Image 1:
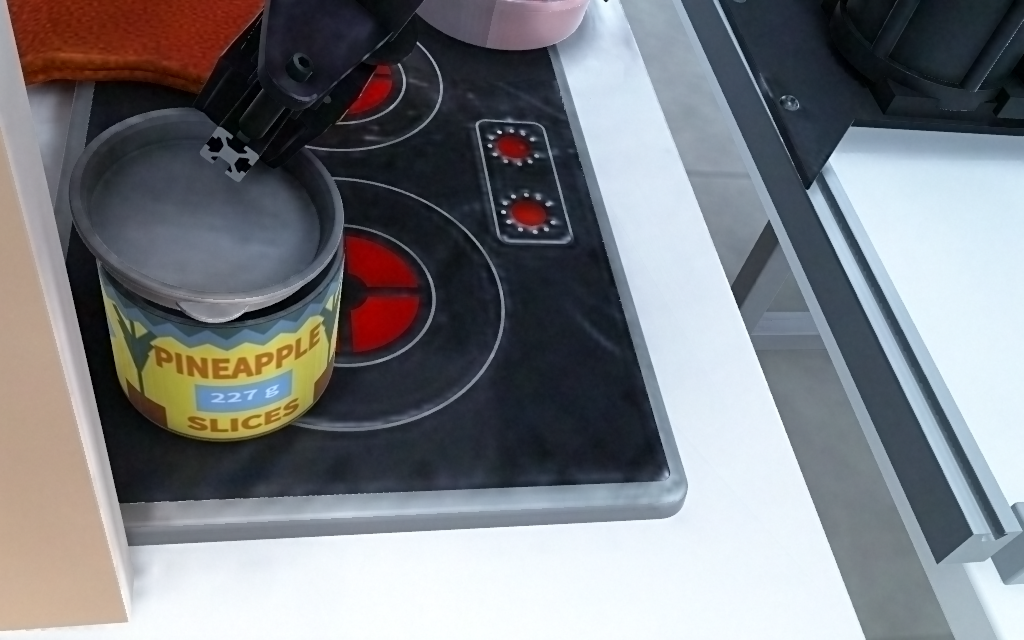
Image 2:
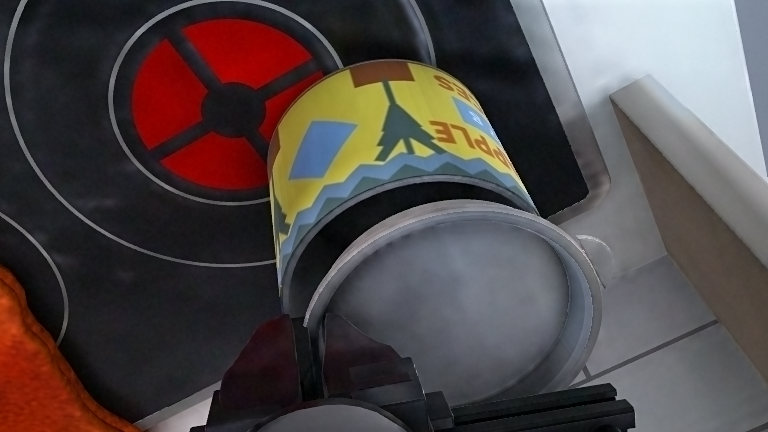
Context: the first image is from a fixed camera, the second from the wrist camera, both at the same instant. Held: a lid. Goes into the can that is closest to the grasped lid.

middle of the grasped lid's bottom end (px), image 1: (209, 223)
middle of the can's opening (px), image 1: (223, 234)
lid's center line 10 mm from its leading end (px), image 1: (213, 196)
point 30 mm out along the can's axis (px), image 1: (220, 146)
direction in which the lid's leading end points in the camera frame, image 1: [-0.32, 0.60, 0.73]
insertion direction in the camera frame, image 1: [-0.20, 0.63, 0.75]
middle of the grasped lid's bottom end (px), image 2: (445, 311)
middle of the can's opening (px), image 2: (419, 287)
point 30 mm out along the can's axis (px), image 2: (451, 392)
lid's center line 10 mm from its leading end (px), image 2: (455, 341)
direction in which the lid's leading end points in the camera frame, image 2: [-0.14, -0.52, 0.84]
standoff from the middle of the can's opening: 7.2 mm
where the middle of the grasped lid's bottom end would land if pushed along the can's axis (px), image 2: (438, 289)
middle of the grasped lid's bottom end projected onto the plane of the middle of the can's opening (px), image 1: (210, 243)

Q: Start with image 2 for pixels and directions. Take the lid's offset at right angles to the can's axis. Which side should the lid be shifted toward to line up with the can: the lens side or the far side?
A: the lens side

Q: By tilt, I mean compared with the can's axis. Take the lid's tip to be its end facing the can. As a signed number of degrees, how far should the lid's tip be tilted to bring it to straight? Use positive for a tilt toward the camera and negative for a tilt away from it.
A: +7°

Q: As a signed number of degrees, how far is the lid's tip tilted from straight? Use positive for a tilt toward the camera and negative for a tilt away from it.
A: -7°

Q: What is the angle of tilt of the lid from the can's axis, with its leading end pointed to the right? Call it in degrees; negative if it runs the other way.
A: 0

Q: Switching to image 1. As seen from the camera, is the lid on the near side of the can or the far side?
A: near

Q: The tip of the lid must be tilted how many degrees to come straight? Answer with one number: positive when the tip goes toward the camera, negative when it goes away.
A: +2°

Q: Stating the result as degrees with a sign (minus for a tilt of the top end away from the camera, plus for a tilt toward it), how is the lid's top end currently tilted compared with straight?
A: +2°
